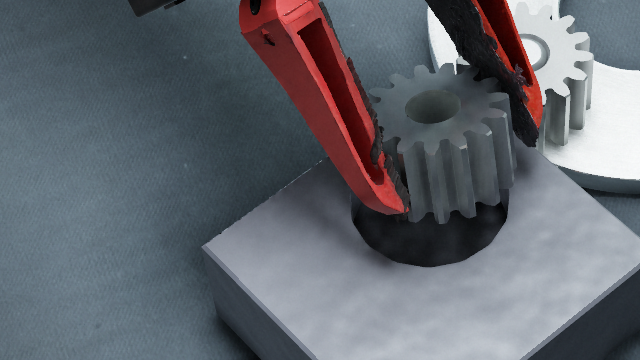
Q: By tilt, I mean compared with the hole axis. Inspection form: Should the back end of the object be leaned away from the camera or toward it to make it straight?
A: The back end should be leaned 16° toward the camera.
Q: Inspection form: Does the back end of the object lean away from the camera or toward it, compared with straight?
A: The back end leans 16° away from the camera.
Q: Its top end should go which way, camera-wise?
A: Toward the camera.
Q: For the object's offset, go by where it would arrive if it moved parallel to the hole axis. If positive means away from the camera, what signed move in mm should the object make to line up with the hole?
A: -2.1 mm
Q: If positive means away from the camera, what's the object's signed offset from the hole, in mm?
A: +2.1 mm
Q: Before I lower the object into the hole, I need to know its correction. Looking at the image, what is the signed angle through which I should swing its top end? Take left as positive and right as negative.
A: -5°
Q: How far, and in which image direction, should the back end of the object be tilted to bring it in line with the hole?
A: 5° to the right
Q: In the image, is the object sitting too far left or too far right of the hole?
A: Right
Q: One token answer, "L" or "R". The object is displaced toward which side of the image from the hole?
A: R
